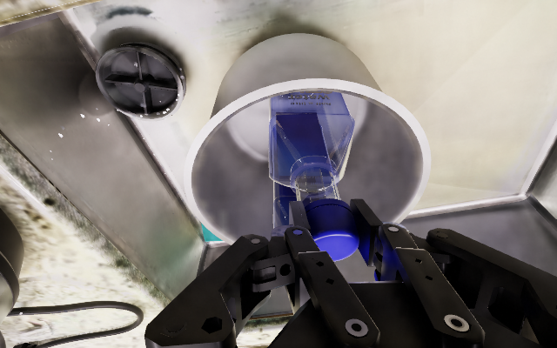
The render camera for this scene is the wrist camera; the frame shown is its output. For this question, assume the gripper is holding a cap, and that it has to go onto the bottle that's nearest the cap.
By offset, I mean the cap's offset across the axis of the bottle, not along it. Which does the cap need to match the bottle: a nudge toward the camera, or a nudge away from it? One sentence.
It needs a nudge toward the camera.
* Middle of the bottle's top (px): (318, 205)
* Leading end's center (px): (325, 216)
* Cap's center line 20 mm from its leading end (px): (331, 245)
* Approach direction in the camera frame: [-0.03, -0.66, 0.75]
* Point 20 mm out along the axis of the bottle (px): (323, 233)
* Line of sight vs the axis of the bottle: 49°
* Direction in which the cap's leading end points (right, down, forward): [-0.04, -0.67, 0.74]
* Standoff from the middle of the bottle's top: 3.5 mm
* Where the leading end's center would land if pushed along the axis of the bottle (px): (324, 211)
